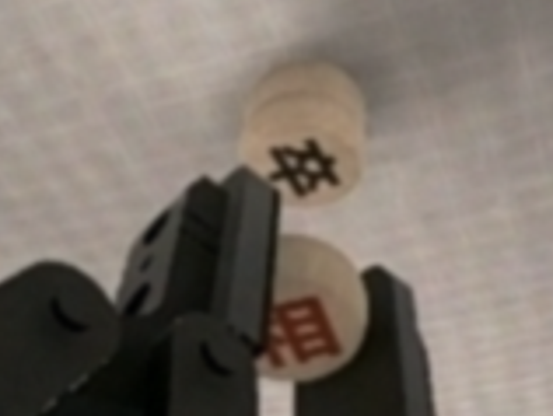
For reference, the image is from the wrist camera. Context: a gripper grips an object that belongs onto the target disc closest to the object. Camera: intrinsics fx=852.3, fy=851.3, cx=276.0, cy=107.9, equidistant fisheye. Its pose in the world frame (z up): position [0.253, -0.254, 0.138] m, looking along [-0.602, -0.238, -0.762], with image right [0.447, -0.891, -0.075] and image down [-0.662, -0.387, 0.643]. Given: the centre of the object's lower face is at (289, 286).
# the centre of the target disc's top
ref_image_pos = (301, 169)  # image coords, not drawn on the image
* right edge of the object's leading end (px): (362, 291)
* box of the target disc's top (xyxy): [240, 123, 362, 211]
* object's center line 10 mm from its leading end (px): (286, 330)
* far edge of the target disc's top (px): (298, 211)
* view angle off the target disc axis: 44°
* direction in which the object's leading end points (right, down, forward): [0.05, -0.49, 0.87]
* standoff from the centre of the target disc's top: 31.6 mm
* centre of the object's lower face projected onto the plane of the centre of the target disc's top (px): (300, 152)
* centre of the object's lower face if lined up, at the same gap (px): (291, 303)
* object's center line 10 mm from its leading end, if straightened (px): (284, 338)
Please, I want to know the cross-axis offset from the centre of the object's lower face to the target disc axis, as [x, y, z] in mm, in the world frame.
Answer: [-3.7, -2.3, 0.0]
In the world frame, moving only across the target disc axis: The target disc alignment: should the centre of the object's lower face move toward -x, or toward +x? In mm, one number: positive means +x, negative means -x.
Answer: -3.7
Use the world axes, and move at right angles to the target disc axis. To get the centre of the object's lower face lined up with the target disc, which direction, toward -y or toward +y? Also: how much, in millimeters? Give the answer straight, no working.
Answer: 2.3 mm -y
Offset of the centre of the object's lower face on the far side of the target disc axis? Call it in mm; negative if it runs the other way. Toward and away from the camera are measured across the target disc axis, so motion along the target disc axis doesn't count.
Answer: -4.4
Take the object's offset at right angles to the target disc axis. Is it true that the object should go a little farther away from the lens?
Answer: Yes
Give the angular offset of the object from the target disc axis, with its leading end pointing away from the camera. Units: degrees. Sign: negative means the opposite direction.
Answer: 11
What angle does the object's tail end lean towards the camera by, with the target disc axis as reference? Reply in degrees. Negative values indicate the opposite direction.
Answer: 11
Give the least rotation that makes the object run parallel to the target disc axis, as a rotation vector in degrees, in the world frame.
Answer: [3, -10, 0]
